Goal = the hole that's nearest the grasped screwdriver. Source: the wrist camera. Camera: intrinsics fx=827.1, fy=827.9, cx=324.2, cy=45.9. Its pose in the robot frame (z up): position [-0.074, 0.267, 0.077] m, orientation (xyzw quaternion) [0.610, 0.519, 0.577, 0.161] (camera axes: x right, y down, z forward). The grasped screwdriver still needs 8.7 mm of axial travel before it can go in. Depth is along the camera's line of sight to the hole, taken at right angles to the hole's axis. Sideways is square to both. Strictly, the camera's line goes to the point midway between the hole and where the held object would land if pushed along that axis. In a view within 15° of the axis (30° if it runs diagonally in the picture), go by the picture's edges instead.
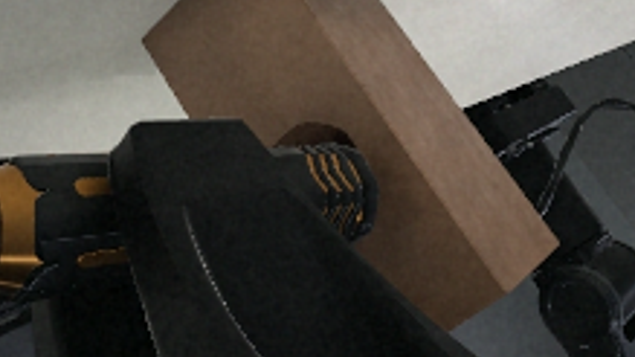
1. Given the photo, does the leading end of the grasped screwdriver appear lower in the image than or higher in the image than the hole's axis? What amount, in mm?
Lower, 4.0 mm
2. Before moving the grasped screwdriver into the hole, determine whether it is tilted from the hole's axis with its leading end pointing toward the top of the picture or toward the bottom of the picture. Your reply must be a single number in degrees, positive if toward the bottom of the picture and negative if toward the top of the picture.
9
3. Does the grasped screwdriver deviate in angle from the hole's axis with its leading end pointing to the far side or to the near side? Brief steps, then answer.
Leading end at [340, 195]
50 mm back along its center line: [108, 218]
If it were straight, that would be at [163, 261]
The difference has a component of 48.2 px to the far side
At about 5.55 px/mm, that's 48.2 / 5.55 = 8.7 mm
Its tail end leans asin(8.7 / 50) = 10° that way, so its leading end points to the near side
=> Near side
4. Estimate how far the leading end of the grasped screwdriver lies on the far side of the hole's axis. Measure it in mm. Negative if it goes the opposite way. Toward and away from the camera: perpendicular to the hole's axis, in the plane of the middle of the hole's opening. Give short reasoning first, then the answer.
Leading end at [340, 195], hole at [317, 181]
Gap along the axis ≈ 8.7 mm
Pushed straight in, it lands at [361, 187]
Its miss has a component of 40.0 px to the near side
Scale that way ≈ 4.41 px/mm
Offset = 40.0 / 4.41 = 9.1 mm
=> -9.1
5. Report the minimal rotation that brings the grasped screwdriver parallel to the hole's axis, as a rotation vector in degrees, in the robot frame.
[-9, 8, -7]
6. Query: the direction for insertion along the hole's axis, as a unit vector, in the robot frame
[0.66, 0.75, 0.00]
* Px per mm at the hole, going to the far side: 4.3
